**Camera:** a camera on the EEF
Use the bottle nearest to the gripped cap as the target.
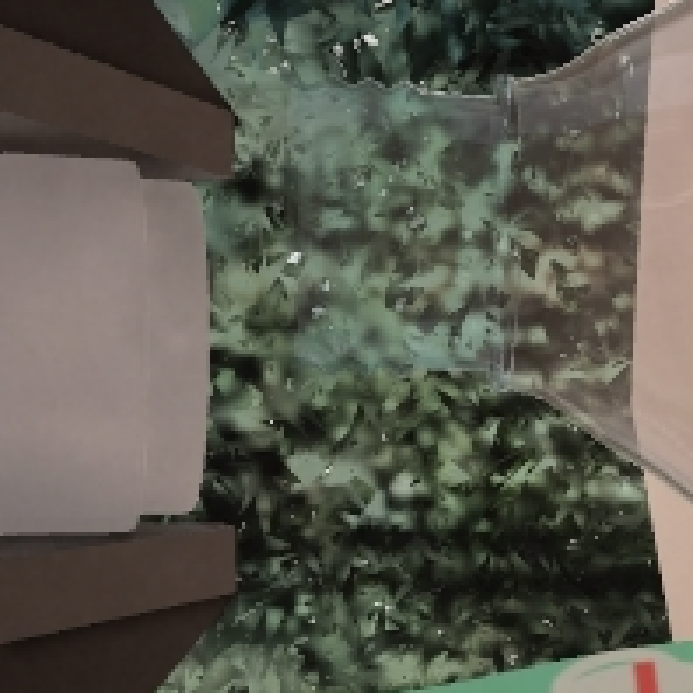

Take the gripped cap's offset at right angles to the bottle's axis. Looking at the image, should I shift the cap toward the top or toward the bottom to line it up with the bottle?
Shift it toward the top of the image.
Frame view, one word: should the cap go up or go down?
up
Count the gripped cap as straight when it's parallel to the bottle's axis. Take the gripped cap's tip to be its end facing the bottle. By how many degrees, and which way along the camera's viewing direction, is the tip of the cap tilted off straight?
11° away from the camera
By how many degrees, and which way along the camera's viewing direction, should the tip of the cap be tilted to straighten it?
11° toward the camera
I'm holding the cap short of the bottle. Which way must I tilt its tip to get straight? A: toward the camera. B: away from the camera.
A
